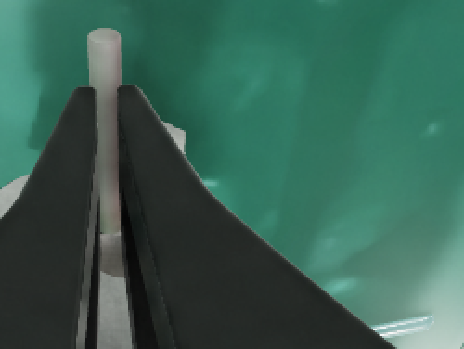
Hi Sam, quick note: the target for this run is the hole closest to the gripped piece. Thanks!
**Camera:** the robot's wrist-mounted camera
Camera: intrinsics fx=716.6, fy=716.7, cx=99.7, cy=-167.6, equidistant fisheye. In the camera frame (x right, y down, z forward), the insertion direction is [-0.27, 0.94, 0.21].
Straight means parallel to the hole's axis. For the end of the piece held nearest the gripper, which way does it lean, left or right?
left
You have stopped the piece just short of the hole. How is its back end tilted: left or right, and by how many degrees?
Left, 16°
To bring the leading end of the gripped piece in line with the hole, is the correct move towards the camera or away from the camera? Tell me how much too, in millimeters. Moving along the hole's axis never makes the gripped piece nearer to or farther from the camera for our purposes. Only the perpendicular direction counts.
away, 3 mm
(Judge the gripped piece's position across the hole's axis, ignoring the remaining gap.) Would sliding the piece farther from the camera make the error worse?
No
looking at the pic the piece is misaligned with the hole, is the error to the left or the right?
to the left
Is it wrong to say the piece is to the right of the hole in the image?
Yes
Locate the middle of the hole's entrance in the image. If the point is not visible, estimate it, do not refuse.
(116, 255)
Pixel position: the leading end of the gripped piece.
(109, 226)
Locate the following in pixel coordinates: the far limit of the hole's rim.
(123, 236)
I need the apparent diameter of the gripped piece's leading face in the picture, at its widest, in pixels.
29 px
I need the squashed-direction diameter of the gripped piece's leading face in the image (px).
19 px
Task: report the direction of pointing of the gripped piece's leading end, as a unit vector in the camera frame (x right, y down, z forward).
[0.03, 0.98, 0.22]
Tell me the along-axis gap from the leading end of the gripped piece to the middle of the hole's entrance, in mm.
9 mm
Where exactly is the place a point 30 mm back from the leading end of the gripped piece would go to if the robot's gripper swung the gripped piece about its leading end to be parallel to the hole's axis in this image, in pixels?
(165, 85)
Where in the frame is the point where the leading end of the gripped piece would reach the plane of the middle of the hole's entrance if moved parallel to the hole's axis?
(96, 259)
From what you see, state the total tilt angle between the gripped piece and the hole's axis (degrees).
17 deg
